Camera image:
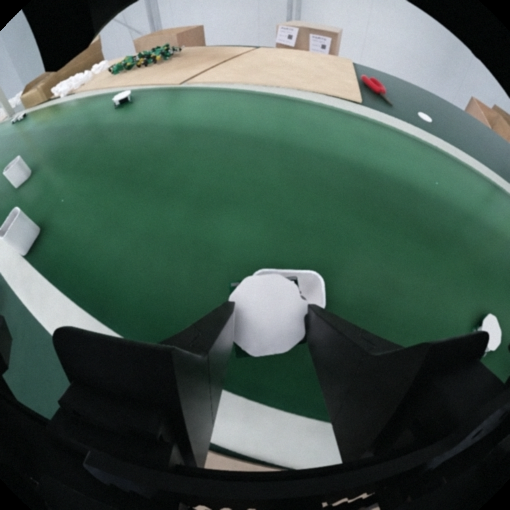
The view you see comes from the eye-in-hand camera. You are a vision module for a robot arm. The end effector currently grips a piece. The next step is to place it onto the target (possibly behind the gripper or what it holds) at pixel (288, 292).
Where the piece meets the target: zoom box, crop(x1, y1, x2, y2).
crop(160, 220, 370, 430)
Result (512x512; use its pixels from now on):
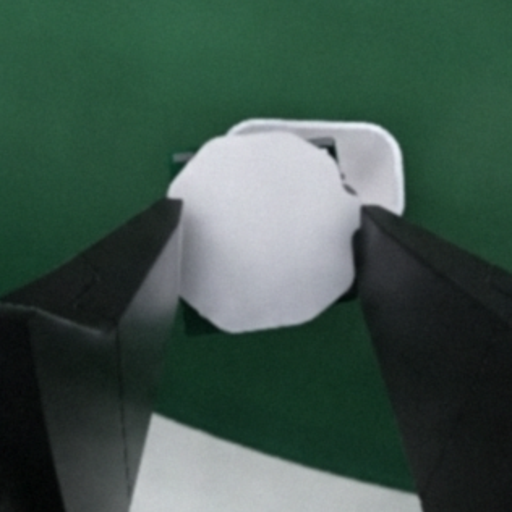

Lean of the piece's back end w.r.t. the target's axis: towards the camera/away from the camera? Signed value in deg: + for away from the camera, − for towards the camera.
-5

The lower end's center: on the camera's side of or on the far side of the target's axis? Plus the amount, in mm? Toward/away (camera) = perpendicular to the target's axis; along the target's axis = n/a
17.7 mm to the camera's side

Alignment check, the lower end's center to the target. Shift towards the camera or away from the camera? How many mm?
17.7 mm away

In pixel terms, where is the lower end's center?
[262, 233]

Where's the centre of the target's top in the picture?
[312, 176]

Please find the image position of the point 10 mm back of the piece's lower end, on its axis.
[269, 227]

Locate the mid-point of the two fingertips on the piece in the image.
[259, 226]

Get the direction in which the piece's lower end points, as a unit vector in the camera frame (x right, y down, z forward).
[-0.08, 0.36, 0.93]

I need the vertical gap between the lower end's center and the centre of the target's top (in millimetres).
7.4

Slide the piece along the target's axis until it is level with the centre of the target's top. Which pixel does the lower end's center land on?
[261, 240]
